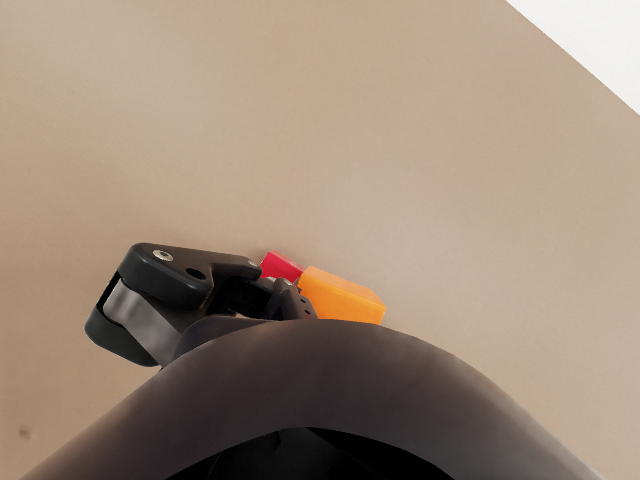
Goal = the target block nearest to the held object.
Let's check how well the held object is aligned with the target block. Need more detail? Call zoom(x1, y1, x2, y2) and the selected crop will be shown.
zoom(180, 140, 450, 410)
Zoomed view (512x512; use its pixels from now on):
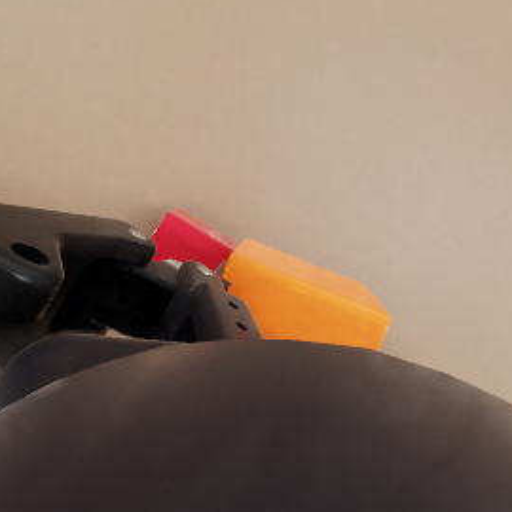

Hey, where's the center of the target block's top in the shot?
[187, 294]

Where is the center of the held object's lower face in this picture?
[282, 320]

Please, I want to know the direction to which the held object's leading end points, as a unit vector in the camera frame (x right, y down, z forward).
[0.05, 0.01, 1.00]

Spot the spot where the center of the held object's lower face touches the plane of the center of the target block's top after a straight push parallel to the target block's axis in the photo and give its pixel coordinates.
[279, 314]

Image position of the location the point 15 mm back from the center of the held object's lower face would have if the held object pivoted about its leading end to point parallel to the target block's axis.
[288, 331]

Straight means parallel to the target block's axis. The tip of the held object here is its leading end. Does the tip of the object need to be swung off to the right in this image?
No.

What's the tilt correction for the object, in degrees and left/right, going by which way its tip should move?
9° left

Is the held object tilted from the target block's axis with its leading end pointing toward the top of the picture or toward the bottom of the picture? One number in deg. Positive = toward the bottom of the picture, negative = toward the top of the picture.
0

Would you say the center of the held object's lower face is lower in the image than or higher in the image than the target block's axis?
Lower

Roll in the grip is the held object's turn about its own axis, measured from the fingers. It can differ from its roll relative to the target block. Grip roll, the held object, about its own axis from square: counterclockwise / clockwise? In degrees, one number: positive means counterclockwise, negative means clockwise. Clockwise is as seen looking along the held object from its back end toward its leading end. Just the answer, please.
+11

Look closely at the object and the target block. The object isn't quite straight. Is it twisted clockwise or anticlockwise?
anticlockwise

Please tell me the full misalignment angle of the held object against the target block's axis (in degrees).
9
